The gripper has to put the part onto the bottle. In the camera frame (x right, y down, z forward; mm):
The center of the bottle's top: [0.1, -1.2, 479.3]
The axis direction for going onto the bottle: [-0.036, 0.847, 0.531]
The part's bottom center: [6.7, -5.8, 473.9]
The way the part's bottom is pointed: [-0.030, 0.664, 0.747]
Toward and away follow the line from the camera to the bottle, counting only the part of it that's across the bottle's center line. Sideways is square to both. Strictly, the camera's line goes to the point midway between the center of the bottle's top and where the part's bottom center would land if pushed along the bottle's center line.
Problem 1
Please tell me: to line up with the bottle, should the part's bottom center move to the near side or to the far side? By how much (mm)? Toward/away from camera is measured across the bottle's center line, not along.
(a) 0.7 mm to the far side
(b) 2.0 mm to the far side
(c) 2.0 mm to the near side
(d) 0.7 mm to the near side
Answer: b
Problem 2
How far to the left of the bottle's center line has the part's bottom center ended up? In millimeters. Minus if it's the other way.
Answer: -6.4
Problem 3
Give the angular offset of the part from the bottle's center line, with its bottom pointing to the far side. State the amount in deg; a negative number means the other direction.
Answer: 16
